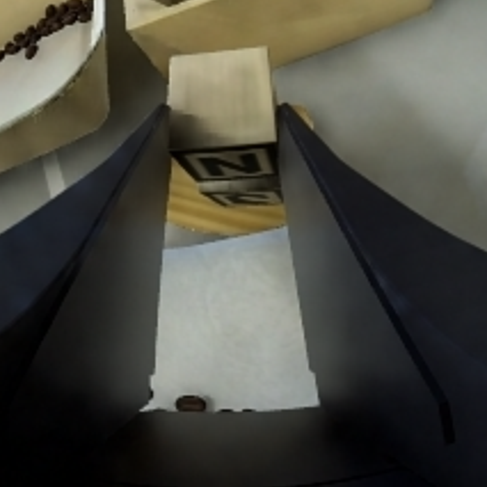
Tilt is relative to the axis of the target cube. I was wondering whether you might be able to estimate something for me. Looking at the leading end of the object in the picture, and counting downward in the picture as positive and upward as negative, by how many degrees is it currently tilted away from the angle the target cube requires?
+4°
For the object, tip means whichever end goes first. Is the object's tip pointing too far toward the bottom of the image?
Yes
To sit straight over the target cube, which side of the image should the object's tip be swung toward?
Right
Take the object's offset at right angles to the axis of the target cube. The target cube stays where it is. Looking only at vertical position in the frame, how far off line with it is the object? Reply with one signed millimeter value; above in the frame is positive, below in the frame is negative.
+3 mm
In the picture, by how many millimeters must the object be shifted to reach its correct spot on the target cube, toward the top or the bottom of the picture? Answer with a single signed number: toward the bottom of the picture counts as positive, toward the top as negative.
+3 mm
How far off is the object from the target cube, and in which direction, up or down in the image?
3 mm up
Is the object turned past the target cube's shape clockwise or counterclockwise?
counterclockwise
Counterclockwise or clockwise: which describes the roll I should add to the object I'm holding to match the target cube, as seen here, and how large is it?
Clockwise, 3°.
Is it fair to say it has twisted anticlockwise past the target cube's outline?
Yes
